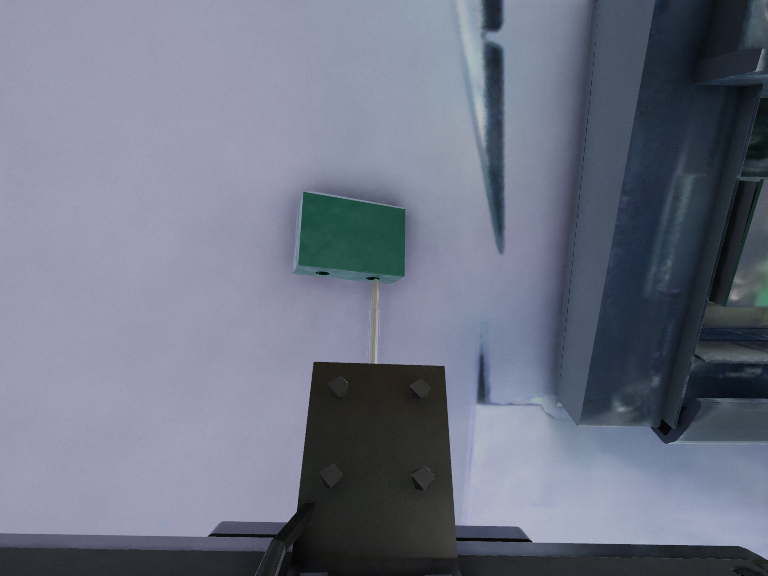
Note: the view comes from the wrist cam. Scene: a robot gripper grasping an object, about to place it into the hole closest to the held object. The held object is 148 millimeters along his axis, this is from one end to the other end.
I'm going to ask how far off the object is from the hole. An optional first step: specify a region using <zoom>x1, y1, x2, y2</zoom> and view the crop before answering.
<zoom>330, 240, 430, 340</zoom>
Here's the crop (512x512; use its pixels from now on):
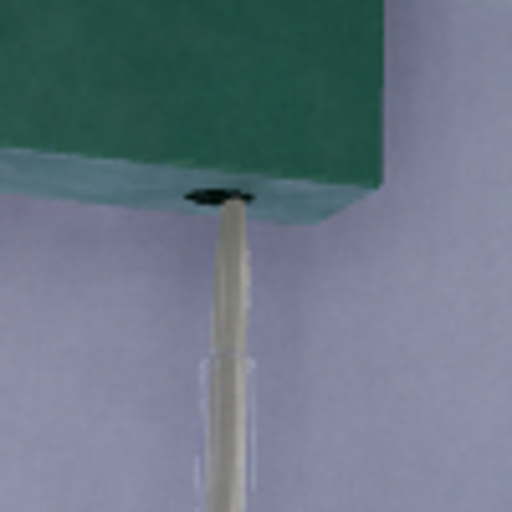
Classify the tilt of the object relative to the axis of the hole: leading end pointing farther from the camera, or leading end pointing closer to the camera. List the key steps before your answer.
If it were straight, the object would be seen about 77° from end-on
It's seen about 64° from end-on
Its tail end leans 77 - 64 = 13° closer to the camera, so its leading end points farther from the camera
Final answer: Farther
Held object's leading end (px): (233, 203)
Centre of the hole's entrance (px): (220, 197)
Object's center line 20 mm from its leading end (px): (227, 408)
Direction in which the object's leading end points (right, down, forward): [0.02, -0.91, 0.42]
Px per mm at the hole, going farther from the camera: 2.6
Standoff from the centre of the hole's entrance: 1.0 mm
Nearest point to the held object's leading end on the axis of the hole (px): (219, 208)
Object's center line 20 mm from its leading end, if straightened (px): (228, 420)
